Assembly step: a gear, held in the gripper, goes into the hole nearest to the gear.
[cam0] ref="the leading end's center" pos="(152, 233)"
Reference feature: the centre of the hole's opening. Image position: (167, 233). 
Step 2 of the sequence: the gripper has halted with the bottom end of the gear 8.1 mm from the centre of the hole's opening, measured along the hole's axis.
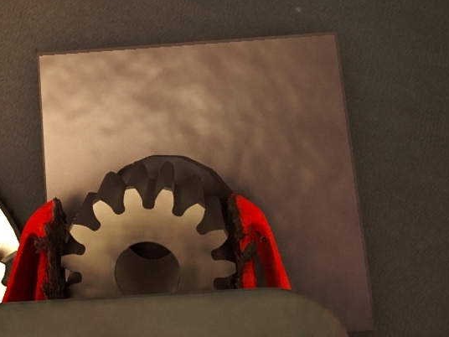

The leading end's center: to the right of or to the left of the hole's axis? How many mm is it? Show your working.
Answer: Leading end at (152, 233), hole at (167, 233)
Gap along the axis ≈ 8.1 mm
Pushed straight in, it lands at (150, 230)
Its miss has a component of 16.2 px to the left
Scale that way ≈ 3.38 px/mm
Offset = 16.2 / 3.38 = 4.8 mm
Final answer: Left, 4.8 mm
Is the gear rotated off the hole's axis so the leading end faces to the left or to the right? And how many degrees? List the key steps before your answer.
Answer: Leading end at (152, 233)
20 mm back along its center line: (148, 263)
If it were straight, that would be at (155, 241)
The difference has a component of 7.2 px to the left
At about 4.07 px/mm, that's 7.2 / 4.07 = 1.8 mm
Its rear end leans asin(1.8 / 20) = 5° that way, so its leading end points to the right
Final answer: Right, 5°
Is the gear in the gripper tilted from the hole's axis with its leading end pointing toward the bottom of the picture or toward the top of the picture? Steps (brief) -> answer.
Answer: Leading end at (152, 233)
20 mm back along its center line: (148, 263)
If it were straight, that would be at (155, 241)
The difference has a component of 22.6 px toward the bottom of the picture
At about 4.21 px/mm, that's 22.6 / 4.21 = 5.4 mm
Its rear end leans asin(5.4 / 20) = 16° that way, so its leading end points toward the top of the picture
Final answer: Up
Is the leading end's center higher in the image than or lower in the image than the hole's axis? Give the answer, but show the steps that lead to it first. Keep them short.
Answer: Leading end at (152, 233), hole at (167, 233)
Gap along the axis ≈ 8.1 mm
Pushed straight in, it lands at (150, 230)
Its miss has a component of 2.7 px toward the top of the picture
Scale that way ≈ 3.47 px/mm
Offset = 2.7 / 3.47 = 0.8 mm
Final answer: Higher
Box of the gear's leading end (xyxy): [78, 160, 227, 303]
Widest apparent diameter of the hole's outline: 160 px
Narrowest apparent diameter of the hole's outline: 155 px
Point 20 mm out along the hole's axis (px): (172, 240)
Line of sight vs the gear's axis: 21°
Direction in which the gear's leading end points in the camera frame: [0.06, -0.13, 0.99]
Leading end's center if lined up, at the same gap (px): (169, 236)
